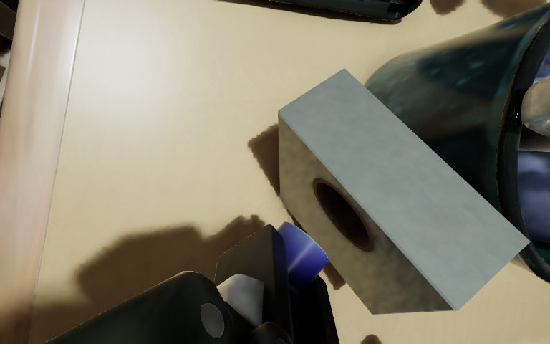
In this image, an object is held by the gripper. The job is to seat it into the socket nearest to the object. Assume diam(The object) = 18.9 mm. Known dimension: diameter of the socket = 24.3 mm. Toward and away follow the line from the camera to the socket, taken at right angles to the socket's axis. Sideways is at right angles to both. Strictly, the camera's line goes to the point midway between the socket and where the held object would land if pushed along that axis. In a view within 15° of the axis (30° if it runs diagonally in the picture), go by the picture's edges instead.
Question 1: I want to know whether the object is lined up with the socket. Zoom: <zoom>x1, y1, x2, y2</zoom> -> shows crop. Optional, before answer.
<zoom>260, 130, 400, 270</zoom>
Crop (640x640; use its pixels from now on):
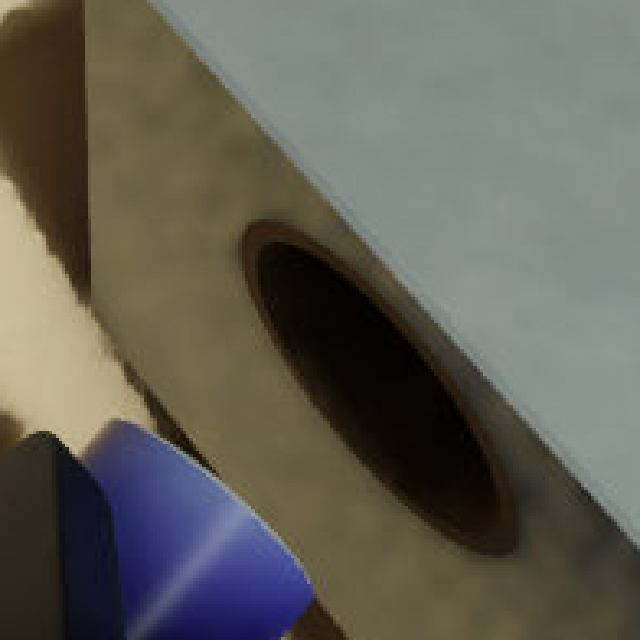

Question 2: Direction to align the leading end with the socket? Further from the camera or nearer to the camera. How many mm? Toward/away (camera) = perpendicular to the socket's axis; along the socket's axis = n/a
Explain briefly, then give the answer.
Leading end at (211, 504), socket at (369, 388)
Gap along the axis ≈ 12.5 mm
Pushed straight in, it lands at (345, 401)
Its miss has a component of 27.6 px further from the camera
Scale that way ≈ 4.17 px/mm
Offset = 27.6 / 4.17 = 6.6 mm
Answer: nearer, 6.6 mm

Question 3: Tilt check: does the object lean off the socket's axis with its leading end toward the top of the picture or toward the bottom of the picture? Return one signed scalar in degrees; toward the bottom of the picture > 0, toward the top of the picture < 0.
-12
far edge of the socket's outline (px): (331, 417)
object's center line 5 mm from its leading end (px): (165, 558)
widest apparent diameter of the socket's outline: 364 px
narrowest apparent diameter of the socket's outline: 109 px
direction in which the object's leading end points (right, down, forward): [0.66, -0.70, 0.28]
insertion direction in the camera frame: [0.80, -0.55, 0.22]
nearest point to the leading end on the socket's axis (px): (228, 497)
